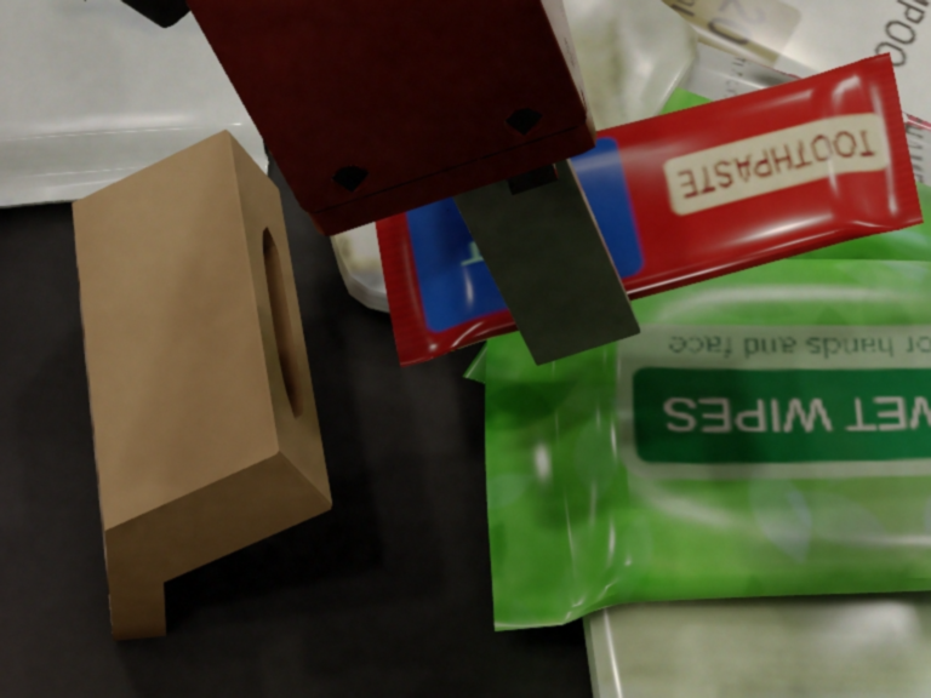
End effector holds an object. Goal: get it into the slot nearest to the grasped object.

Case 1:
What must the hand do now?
Tilt the object's rear end 9° toward the top of the picture and 10° toward the viewer, pivoting on its leading end. Shift the object 5.6 mm toward the viewer. Then push it straight in.

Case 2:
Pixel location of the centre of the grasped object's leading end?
x=382, y=275

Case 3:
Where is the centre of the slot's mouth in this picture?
x=281, y=320

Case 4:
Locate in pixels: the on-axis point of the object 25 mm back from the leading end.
x=507, y=240

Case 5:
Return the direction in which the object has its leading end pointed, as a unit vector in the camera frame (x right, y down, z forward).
[-0.96, 0.26, 0.06]

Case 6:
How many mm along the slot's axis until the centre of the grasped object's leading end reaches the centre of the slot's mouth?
20.7 mm

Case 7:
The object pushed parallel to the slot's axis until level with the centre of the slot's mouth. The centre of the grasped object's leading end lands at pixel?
x=289, y=317
